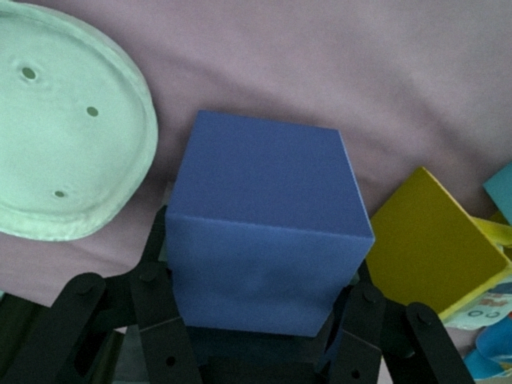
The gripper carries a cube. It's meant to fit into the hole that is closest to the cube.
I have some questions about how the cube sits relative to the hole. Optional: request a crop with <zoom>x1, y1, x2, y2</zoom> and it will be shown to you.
<zoom>100, 74, 410, 384</zoom>
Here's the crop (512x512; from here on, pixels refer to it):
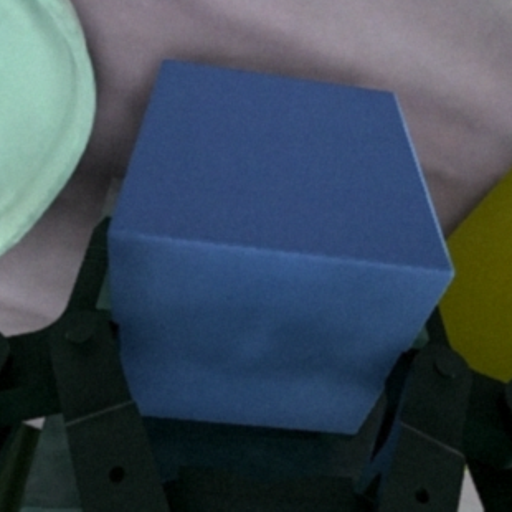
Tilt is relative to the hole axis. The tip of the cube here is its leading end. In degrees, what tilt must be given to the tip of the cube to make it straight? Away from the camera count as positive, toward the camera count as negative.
+3.5°
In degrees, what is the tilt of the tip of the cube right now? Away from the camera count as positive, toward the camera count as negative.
-3.5°
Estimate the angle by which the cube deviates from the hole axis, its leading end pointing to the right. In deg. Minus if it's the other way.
-0.6
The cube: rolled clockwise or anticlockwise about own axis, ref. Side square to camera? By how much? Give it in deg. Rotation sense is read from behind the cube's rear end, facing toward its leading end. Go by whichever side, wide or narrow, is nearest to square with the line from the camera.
8.7° anticlockwise
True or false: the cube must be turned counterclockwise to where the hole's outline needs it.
True
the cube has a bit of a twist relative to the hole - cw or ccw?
cw
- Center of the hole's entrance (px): (239, 328)
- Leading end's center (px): (243, 322)
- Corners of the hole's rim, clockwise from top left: (150, 239), (330, 254), (353, 441), (115, 429)
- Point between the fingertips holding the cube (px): (260, 240)
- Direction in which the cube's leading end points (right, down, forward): [-0.15, 0.74, 0.66]
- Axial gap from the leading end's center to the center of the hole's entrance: 5.1 mm
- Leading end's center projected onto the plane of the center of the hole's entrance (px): (241, 330)
